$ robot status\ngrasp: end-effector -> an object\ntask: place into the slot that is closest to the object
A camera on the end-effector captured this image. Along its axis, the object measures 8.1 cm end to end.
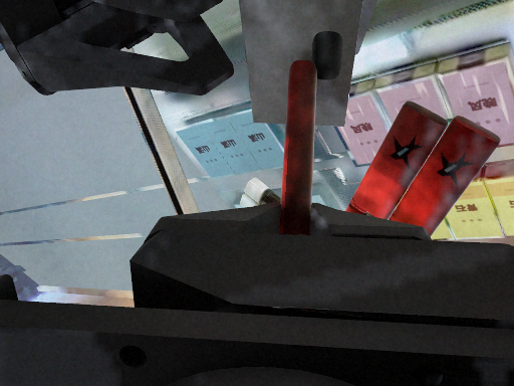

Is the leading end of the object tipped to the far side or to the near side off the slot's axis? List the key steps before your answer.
If it were straight, the object would be seen about 46° from end-on
It's seen about 56° from end-on
Its back end leans 56 - 46 = 10° to the far side, so its leading end points to the near side
Answer: Near side
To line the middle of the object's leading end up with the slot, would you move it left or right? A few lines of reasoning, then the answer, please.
Leading end at x=303, y=76, slot at x=326, y=57
Gap along the axis ≈ 4.4 mm
Pushed straight in, it lands at x=303, y=68
Its miss has a component of 22.1 px left
Scale that way ≈ 2.67 px/mm
Offset = 22.1 / 2.67 = 8.3 mm
Answer: Right
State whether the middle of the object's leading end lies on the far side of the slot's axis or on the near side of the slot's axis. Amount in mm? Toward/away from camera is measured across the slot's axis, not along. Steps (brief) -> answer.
Leading end at x=303, y=76, slot at x=326, y=57
Gap along the axis ≈ 4.4 mm
Pushed straight in, it lands at x=303, y=68
Its miss has a component of 11.8 px to the far side
Scale that way ≈ 1.96 px/mm
Offset = 11.8 / 1.96 = 6.0 mm
Answer: Far side, 6.0 mm
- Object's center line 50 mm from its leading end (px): x=296, y=201
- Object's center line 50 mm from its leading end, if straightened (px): x=294, y=191
